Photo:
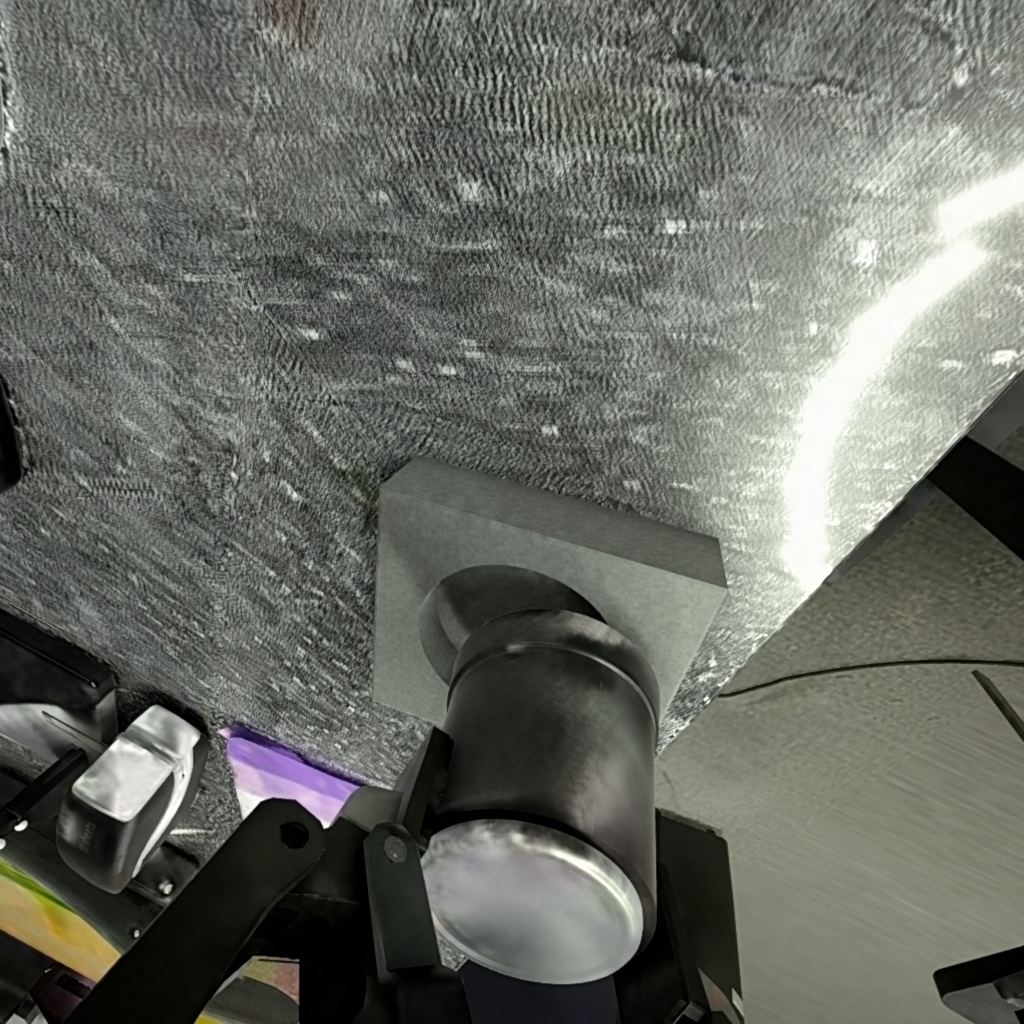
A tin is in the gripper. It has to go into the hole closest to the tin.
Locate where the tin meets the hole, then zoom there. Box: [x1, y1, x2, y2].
[260, 310, 880, 930]
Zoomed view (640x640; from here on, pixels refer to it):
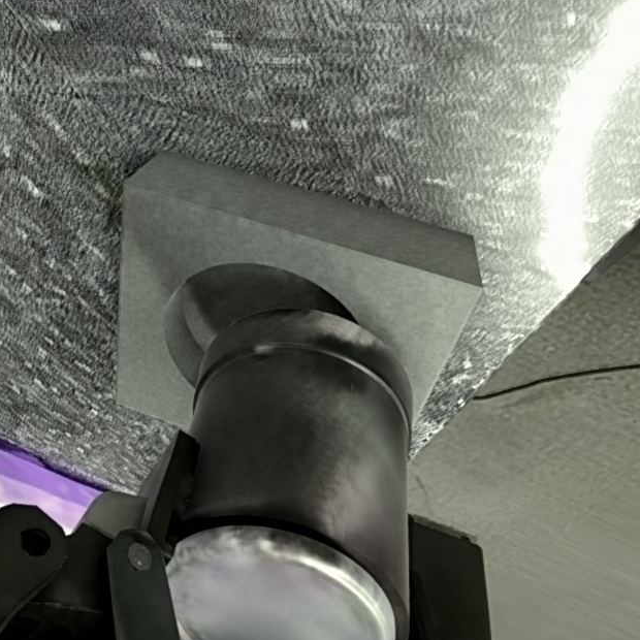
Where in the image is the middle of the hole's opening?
(262, 351)
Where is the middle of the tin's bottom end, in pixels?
(302, 395)
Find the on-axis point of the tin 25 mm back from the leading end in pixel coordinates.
(293, 453)
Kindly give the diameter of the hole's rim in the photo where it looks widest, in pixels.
216
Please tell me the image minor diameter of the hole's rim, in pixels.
154
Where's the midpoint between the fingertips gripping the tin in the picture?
(279, 509)
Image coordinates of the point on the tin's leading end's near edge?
(330, 310)
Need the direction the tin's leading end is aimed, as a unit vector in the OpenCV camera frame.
[0.19, -0.38, 0.90]
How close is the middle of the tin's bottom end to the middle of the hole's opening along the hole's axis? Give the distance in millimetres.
10 mm
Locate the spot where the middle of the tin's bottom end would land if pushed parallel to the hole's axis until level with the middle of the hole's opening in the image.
(307, 375)
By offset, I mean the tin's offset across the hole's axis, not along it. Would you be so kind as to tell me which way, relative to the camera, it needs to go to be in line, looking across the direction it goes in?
Toward the camera
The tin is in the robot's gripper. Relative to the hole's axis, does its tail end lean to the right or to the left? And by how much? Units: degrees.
3 degrees right
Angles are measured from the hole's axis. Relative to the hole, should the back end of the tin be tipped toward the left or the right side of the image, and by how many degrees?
Toward the left side, 3 degrees
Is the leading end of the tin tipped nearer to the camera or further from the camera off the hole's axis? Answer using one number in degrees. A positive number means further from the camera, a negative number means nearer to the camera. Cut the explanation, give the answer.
6
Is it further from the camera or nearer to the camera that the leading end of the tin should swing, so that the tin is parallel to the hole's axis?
Nearer
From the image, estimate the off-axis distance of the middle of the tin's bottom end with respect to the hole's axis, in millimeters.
19
